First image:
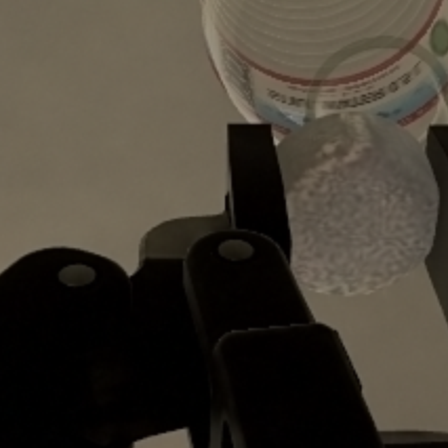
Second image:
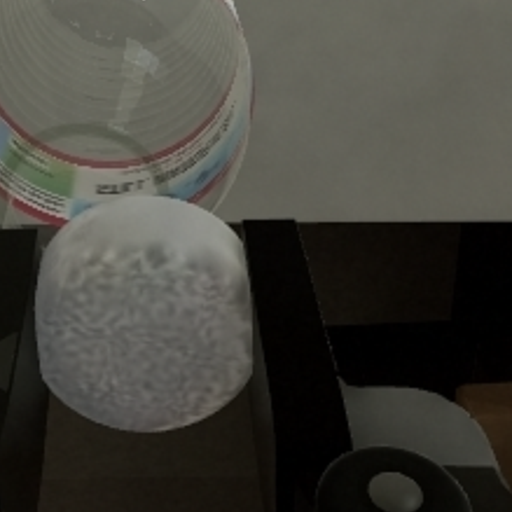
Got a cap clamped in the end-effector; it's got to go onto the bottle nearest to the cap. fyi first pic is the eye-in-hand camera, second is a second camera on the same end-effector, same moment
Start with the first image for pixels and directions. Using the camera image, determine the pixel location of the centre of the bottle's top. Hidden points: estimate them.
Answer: (389, 132)
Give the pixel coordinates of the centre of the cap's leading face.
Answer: (344, 188)
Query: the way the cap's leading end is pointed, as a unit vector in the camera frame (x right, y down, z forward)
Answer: [-0.02, -0.39, 0.92]
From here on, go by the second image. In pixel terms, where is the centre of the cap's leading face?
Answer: (146, 290)
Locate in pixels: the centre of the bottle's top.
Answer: (78, 237)
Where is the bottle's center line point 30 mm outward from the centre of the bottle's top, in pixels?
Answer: (58, 369)
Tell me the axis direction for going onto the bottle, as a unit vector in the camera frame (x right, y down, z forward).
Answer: [0.01, -0.43, 0.90]
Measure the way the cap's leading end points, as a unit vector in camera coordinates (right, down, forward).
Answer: [0.02, -0.42, 0.91]
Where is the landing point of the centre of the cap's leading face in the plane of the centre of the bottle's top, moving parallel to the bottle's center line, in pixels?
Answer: (146, 226)
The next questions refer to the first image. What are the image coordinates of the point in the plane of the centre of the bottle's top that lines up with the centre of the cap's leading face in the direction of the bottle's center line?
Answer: (331, 140)
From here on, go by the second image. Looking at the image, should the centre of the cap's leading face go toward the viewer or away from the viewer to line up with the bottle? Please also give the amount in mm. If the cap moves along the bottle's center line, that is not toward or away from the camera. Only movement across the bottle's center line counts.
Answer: 3 mm away
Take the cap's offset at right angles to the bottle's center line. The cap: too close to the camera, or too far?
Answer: Too close
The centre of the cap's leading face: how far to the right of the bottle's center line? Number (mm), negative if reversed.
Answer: 10
